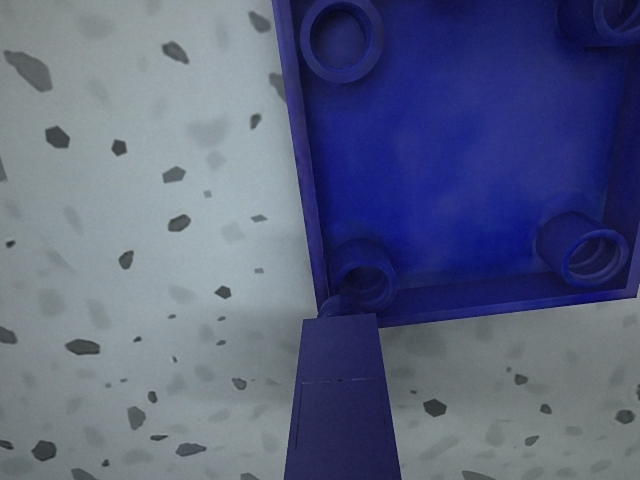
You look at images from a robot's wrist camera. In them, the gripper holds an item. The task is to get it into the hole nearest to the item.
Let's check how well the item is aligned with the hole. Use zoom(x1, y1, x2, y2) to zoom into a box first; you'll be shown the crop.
zoom(260, 170, 500, 410)
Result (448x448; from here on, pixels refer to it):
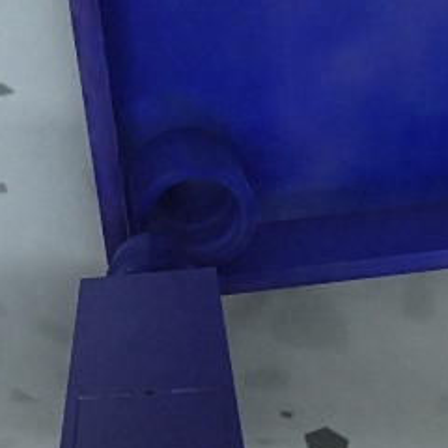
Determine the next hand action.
Swing the item's back end 3 degrees right, pivoting on its leading end. Shift the item 13 mm right and 4 mm toward the camera. Then slide it straight in.
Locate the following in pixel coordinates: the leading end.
(153, 265)
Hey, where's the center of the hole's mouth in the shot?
(195, 220)
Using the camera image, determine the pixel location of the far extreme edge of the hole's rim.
(202, 259)
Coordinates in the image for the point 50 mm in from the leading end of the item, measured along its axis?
(157, 406)
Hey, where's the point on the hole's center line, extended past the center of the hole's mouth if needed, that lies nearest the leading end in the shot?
(201, 242)
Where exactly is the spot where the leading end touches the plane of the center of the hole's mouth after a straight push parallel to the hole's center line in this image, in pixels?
(150, 242)
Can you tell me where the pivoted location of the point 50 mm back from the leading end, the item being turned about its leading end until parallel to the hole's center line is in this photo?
(173, 407)
